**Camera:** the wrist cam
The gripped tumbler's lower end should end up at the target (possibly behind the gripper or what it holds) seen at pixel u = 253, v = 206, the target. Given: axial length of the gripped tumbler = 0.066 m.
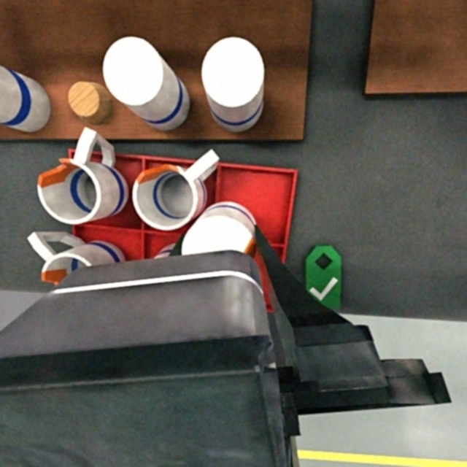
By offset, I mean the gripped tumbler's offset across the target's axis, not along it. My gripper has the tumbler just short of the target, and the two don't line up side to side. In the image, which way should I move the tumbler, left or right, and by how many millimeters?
Right, 23.8 mm
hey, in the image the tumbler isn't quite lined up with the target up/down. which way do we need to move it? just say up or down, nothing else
up
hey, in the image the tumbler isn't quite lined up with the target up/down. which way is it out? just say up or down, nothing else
down
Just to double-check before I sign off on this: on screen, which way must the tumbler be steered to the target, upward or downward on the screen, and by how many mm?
Upward, 17.8 mm
